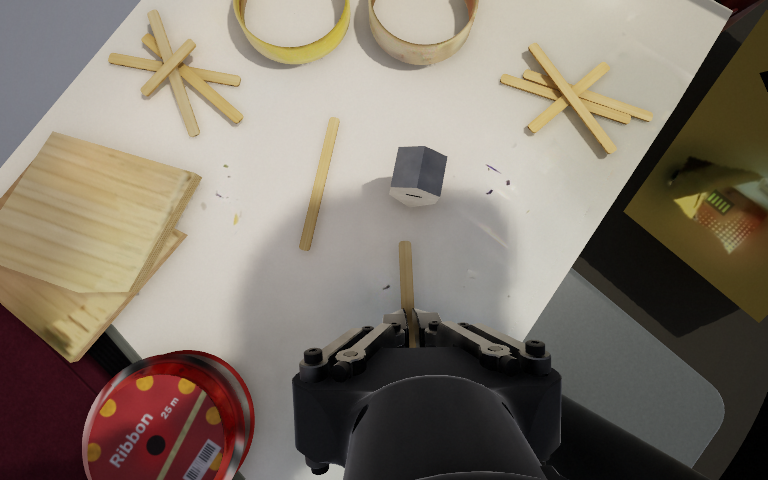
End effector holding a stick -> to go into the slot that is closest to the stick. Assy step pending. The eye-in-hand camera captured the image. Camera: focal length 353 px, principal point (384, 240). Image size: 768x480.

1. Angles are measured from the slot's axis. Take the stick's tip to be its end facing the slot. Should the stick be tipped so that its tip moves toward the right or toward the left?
Its tip should move toward the right.

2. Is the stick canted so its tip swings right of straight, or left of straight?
Left

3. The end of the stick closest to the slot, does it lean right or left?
It leans left.
